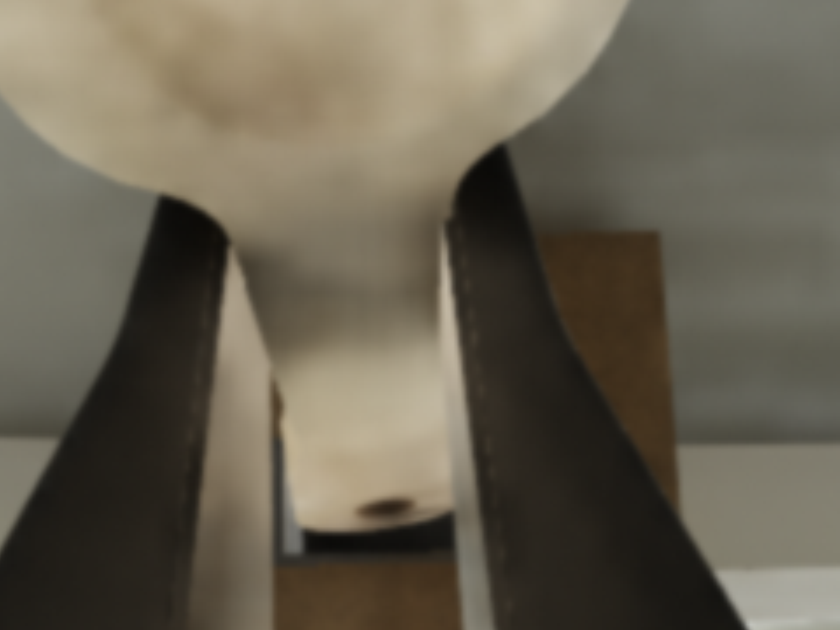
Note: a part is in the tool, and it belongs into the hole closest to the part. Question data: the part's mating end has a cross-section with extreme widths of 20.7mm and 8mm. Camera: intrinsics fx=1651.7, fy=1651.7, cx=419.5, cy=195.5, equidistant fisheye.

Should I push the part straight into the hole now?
Not yet. Turn the part 8° clockwise, as seen from its tail end. Then guide it straight in.
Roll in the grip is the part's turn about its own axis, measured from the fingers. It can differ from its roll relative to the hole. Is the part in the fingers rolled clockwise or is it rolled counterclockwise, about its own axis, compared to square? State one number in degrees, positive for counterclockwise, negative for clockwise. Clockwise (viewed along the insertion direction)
7
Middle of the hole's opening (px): (389, 498)
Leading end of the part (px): (383, 496)
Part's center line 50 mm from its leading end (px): (361, 368)
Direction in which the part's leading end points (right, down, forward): [0.02, 0.41, 0.91]
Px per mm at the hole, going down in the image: 7.9
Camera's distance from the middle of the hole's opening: 20.4 cm
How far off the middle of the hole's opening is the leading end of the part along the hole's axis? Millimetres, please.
Unclear from nearly end-on: probably 0 to 22 mm. A side view would settle it.
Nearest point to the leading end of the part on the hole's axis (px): (388, 489)
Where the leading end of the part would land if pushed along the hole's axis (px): (384, 504)
